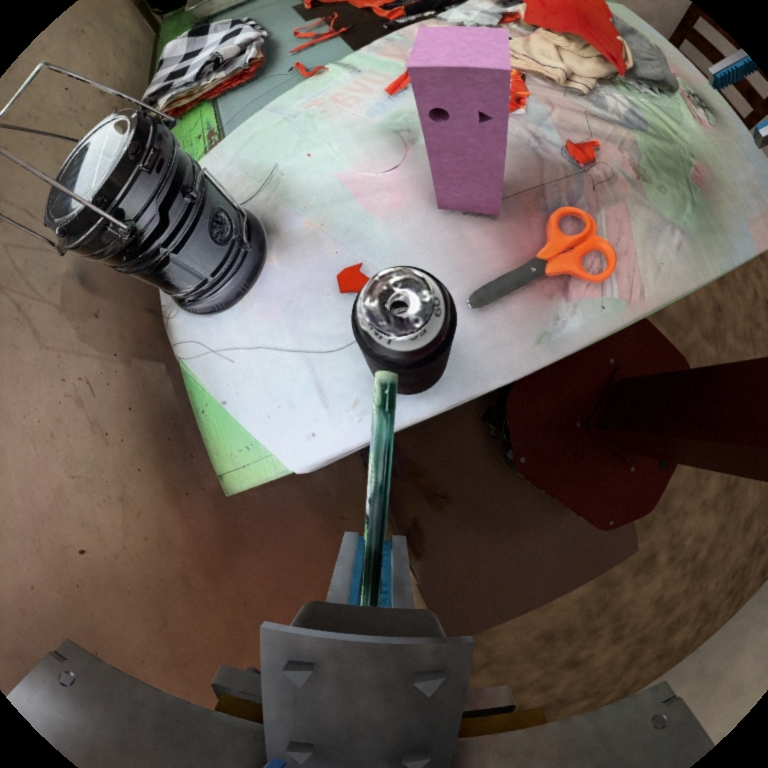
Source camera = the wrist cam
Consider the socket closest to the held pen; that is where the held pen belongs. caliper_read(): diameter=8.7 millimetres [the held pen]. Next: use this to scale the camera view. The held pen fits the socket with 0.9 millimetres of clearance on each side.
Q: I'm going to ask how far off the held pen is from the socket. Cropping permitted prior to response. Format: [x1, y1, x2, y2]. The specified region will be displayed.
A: [200, 0, 670, 470]
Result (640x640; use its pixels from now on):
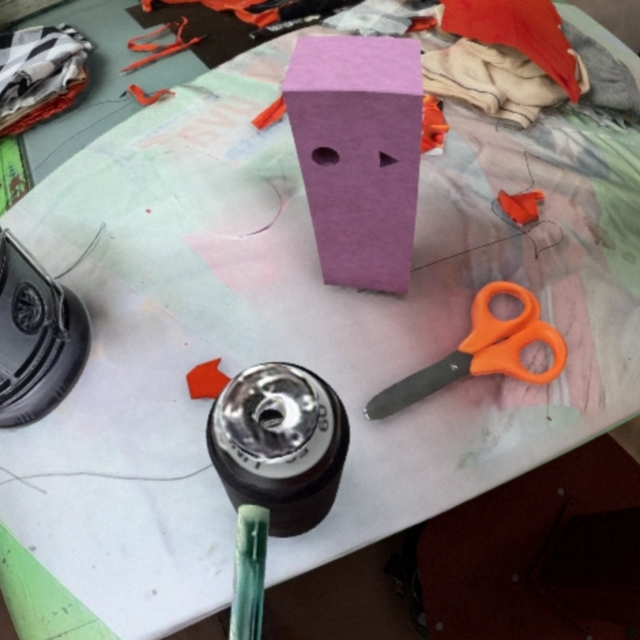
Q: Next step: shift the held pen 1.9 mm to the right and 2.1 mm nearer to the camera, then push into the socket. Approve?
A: No. Tilt the held pen's rear end 7 degrees to the left and 3 degrees nearer to the camera, pivoting on its leading end. Then make that move, and guide it straight in.
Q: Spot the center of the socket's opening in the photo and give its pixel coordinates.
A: [325, 156]
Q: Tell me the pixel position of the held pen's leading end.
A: [254, 505]
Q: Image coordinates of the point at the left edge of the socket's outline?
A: [311, 154]
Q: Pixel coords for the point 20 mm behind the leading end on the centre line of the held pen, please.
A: [249, 576]
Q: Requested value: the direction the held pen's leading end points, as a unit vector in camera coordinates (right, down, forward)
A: [0.07, -1.00, -0.02]
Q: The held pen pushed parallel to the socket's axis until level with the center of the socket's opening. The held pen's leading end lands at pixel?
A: [319, 159]
